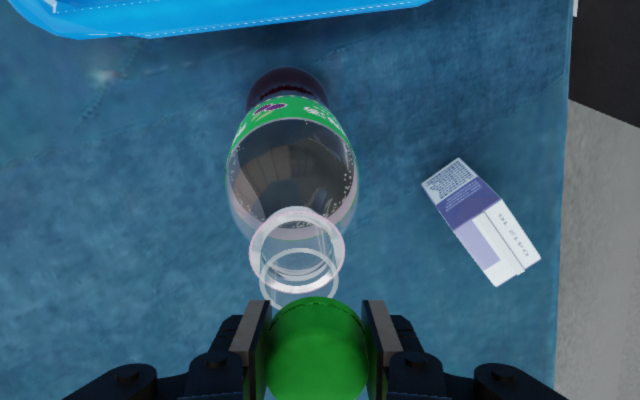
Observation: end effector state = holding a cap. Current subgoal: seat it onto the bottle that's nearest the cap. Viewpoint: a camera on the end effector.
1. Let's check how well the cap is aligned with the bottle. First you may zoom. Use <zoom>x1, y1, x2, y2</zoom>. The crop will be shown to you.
<zoom>200, 180, 420, 400</zoom>
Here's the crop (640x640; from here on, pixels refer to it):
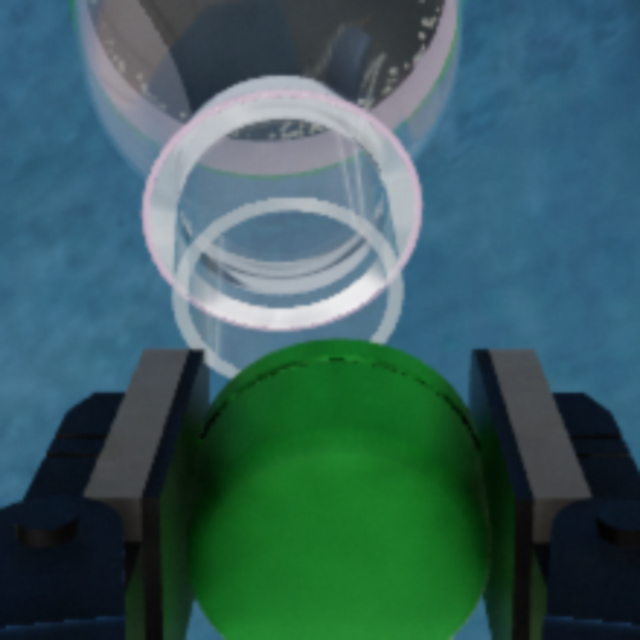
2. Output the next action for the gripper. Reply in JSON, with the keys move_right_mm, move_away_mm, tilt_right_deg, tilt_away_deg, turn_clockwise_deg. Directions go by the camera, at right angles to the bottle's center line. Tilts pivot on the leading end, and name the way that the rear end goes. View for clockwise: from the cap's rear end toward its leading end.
{"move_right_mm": -3.8, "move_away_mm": -16.2, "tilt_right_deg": 4, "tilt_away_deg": 5, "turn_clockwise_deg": 0}
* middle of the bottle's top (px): [288, 297]
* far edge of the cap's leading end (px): [346, 576]
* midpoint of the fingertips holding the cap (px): [339, 455]
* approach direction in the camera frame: [-0.08, -0.42, 0.90]
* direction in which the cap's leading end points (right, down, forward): [-0.01, -0.34, 0.94]
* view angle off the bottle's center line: 35°
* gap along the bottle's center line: 8 mm
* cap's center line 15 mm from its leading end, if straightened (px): [348, 566]
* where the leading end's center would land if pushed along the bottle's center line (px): [333, 413]
